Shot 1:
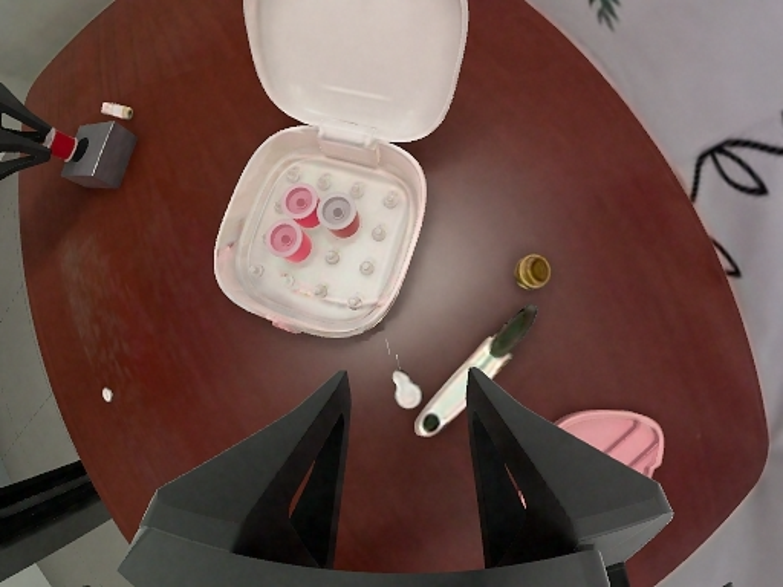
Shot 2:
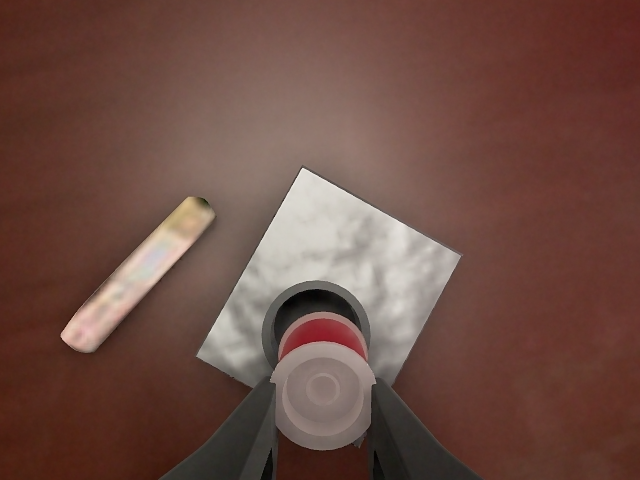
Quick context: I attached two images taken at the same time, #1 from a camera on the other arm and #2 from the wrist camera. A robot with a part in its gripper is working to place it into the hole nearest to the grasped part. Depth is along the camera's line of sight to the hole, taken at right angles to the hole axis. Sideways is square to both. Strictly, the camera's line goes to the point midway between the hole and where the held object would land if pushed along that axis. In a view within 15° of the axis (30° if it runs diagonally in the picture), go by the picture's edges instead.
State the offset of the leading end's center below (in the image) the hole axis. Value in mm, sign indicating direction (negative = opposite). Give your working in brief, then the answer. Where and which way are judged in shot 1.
Leading end at (71, 150), hole at (80, 149)
Gap along the axis ≈ 8.1 mm
Pushed straight in, it lands at (77, 153)
Its miss has a component of 4.3 px toward the bottom of the picture
Scale that way ≈ 1.12 px/mm
Offset = 4.3 / 1.12 = 3.8 mm
Final answer: 3.8

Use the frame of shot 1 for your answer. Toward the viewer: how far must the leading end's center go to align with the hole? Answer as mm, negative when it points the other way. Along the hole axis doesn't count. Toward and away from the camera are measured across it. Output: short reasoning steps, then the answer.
Leading end at (71, 150), hole at (80, 149)
Gap along the axis ≈ 8.1 mm
Pushed straight in, it lands at (77, 153)
Its miss has a component of 0.8 px away from the viewer
Scale that way ≈ 0.46 px/mm
Offset = 0.8 / 0.46 = 1.7 mm
Final answer: 1.7

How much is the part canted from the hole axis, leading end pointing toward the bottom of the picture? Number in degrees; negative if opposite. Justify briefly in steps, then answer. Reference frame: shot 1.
Leading end at (71, 150)
20 mm back along its center line: (54, 142)
If it were straight, that would be at (56, 141)
The difference has a component of 1.8 px toward the bottom of the picture
At about 1.18 px/mm, that's 1.8 / 1.18 = 1.5 mm
Its tail end leans asin(1.5 / 20) = 4° that way, so its leading end points toward the top of the picture
Final answer: -4

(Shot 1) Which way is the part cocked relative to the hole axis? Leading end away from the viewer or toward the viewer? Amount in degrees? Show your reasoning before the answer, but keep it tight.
If it were straight, the part would be seen about 62° from end-on
It's seen about 70° from end-on
Its tail end leans 70 - 62 = 8° away from the viewer, so its leading end points toward the viewer
Final answer: Toward, 8°

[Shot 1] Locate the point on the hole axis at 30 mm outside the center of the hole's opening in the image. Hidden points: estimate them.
(57, 137)

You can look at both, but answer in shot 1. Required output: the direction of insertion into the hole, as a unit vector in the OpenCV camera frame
[0.05, 0.09, 1.00]

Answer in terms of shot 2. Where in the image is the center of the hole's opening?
(316, 335)

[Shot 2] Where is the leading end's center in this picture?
(323, 354)

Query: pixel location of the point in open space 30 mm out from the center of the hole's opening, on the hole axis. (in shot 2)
(319, 353)

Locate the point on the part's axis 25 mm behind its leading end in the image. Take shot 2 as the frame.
(322, 392)

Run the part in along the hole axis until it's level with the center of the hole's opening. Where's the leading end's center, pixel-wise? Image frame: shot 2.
(322, 349)

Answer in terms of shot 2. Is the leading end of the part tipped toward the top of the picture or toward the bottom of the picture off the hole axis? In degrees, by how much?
Up, 8°

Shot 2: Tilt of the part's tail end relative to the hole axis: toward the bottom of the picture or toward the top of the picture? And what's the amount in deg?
Down, 8°
